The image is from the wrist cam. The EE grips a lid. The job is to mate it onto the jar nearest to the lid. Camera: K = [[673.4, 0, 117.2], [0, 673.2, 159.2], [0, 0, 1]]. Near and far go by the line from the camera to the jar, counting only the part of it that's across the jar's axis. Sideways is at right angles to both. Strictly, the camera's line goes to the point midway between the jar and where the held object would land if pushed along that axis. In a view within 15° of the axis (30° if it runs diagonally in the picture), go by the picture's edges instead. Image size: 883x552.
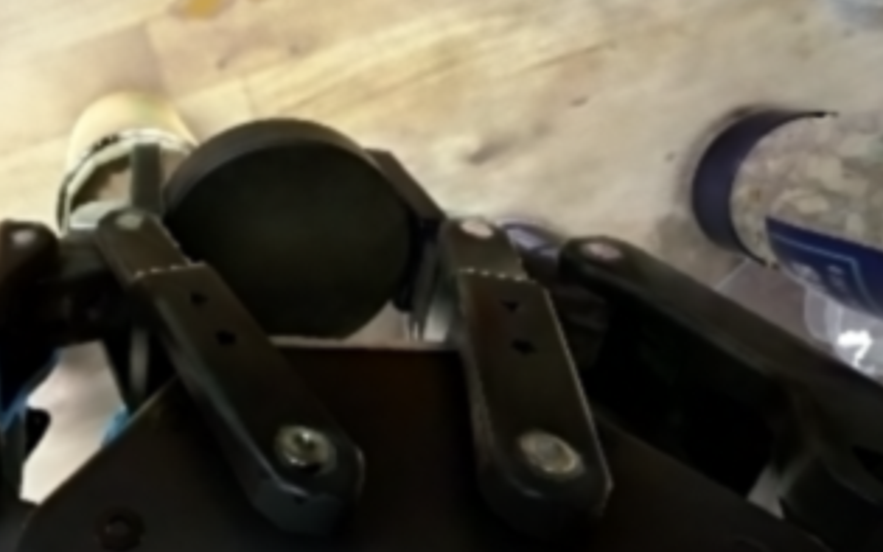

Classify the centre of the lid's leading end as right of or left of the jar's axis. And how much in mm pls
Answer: 27.4 mm right
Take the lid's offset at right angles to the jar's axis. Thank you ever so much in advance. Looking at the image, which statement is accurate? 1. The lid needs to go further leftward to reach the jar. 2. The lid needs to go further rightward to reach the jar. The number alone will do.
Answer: 1
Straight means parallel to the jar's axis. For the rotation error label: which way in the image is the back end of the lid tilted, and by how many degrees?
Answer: Left, 6.6°
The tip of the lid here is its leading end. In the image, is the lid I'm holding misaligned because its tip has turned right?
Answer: Yes
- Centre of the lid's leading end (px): [271, 226]
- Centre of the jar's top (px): [145, 227]
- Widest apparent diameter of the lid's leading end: 237 px
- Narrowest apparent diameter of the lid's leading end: 203 px
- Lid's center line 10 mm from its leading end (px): [280, 250]
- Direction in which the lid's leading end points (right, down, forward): [0.04, -0.38, 0.92]
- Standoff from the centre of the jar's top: 29.2 mm
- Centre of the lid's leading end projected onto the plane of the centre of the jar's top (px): [244, 189]
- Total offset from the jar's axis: 27.4 mm
